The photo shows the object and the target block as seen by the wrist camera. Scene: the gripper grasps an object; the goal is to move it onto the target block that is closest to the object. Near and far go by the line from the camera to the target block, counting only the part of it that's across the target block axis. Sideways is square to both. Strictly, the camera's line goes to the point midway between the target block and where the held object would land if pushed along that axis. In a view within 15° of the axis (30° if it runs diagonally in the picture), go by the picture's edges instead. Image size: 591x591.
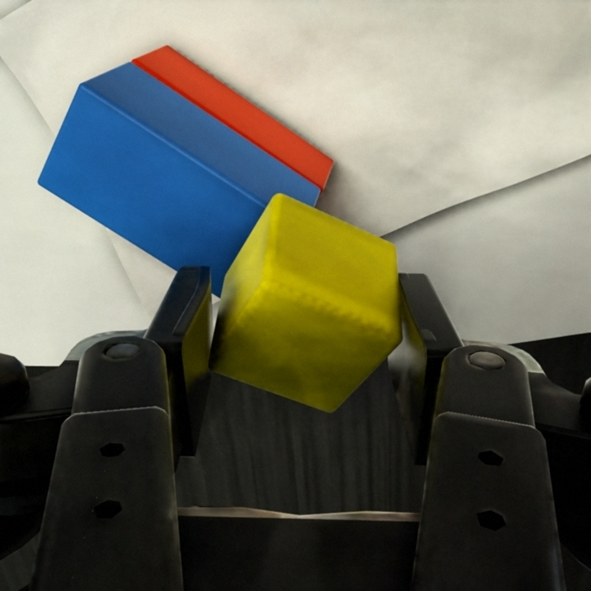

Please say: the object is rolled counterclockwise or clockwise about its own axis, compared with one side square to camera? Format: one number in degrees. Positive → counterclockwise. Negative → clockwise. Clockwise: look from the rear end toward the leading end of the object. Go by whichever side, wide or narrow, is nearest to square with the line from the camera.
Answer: -25
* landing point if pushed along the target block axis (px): (313, 245)
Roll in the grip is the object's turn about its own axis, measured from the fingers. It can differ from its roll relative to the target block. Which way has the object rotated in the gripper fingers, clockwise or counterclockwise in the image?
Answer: Clockwise
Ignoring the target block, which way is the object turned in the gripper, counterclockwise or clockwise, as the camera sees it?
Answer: It's turned clockwise in the gripper.
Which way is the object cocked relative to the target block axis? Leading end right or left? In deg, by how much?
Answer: left, 13°
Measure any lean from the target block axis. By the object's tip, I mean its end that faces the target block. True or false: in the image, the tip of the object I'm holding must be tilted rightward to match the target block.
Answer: True
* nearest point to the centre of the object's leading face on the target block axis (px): (156, 219)
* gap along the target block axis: 8 mm
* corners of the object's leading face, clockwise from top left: (276, 187), (399, 242), (335, 320), (223, 275)
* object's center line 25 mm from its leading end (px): (302, 346)
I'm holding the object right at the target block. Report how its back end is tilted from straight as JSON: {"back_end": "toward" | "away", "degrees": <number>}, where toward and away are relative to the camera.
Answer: {"back_end": "away", "degrees": 11}
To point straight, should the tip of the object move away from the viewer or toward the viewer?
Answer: away
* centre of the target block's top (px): (167, 207)
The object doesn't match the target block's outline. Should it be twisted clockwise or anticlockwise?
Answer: clockwise
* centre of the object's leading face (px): (308, 259)
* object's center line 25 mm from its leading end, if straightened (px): (288, 316)
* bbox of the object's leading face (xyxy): [223, 187, 399, 320]
